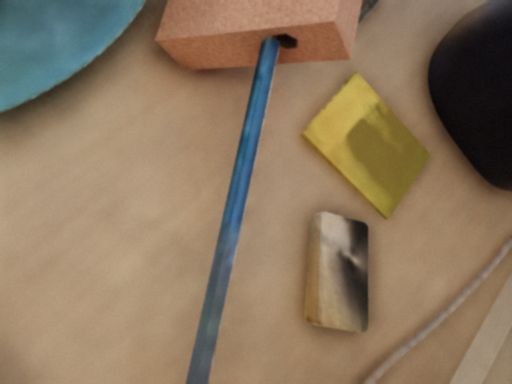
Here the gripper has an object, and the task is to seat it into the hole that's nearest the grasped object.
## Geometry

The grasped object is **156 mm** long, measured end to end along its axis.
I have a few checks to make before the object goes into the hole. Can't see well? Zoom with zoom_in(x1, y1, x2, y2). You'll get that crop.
zoom_in(230, 20, 330, 120)
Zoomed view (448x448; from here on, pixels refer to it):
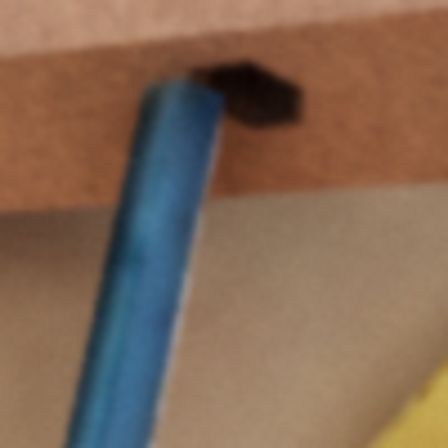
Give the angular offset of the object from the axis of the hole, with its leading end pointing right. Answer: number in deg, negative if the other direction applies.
-1
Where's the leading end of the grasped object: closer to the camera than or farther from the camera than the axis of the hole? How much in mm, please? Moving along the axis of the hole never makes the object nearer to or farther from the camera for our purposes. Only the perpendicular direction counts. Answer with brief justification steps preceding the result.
Leading end at [188, 97], hole at [250, 95]
Gap along the axis ≈ 0.4 mm
Pushed straight in, it lands at [189, 93]
Its miss has a component of 13.0 px farther from the camera
Scale that way ≈ 6.95 px/mm
Offset = 13.0 / 6.95 = 1.9 mm
So: farther, 1.9 mm
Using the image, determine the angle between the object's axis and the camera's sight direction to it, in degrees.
59 degrees
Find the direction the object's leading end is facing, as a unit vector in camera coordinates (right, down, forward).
[0.20, -0.96, 0.20]
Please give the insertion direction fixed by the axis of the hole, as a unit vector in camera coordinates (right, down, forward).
[0.22, -0.94, 0.25]
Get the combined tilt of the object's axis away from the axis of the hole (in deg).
3 degrees
